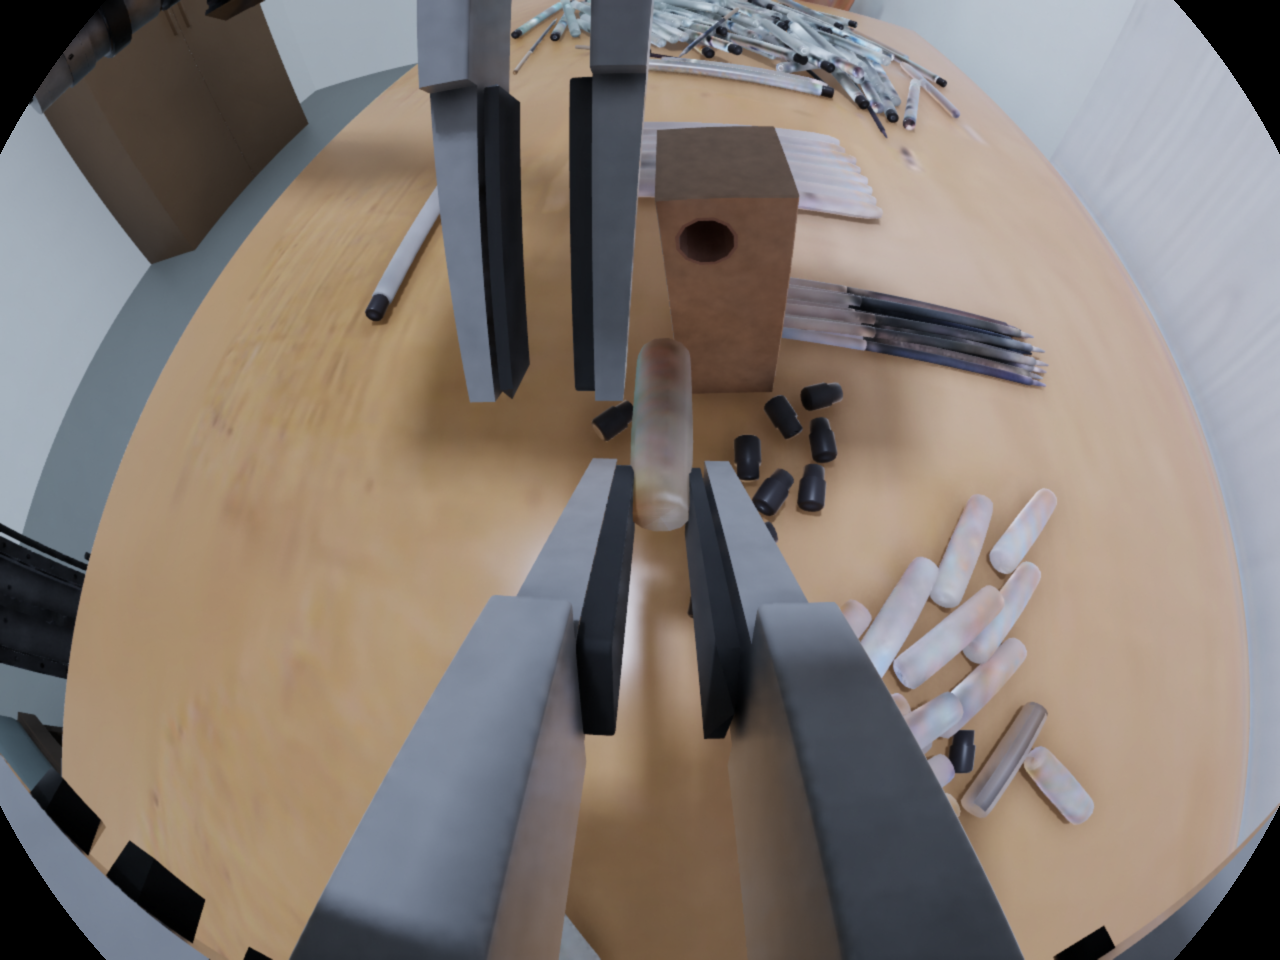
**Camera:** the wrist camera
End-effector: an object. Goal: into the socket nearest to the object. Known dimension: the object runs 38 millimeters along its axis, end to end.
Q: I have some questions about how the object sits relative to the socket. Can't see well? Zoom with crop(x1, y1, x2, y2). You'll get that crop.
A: crop(440, 140, 930, 630)
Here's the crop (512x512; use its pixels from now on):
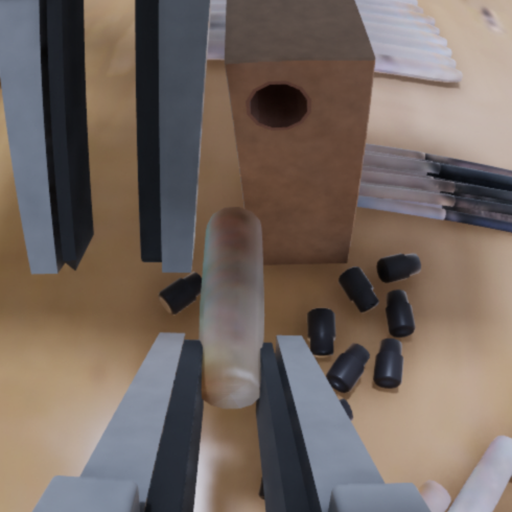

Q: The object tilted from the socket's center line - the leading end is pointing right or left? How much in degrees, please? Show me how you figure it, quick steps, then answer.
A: Leading end at [234, 224]
30 mm back along its center line: [231, 350]
If it were straight, that would be at [231, 369]
The difference has a component of 1.4 px right
At about 6.25 px/mm, that's 1.4 / 6.25 = 0.2 mm
Its rear end leans asin(0.2 / 30) = 0° that way
Answer: 0°

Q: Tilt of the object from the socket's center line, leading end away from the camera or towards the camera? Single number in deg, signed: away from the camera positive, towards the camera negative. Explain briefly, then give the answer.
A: Leading end at [234, 224]
30 mm back along its center line: [231, 350]
If it were straight, that would be at [231, 369]
The difference has a component of 15.5 px towards the camera
At about 2.5 px/mm, that's 15.5 / 2.5 = 6.2 mm
Its rear end leans asin(6.2 / 30) = 12° that way, so its leading end points away from the camera
Answer: 12

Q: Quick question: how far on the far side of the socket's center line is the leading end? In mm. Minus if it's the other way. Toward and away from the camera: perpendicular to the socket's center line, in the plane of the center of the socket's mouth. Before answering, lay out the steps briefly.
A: Leading end at [234, 224], socket at [278, 106]
Gap along the axis ≈ 26.1 mm
Pushed straight in, it lands at [235, 134]
Its miss has a component of 27.2 px away from the camera
Scale that way ≈ 3.41 px/mm
Offset = 27.2 / 3.41 = 8.0 mm
Answer: 8.0
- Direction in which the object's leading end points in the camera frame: [0.05, -0.81, 0.58]
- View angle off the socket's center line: 39°
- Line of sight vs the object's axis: 40°
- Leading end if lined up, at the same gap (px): [285, 196]
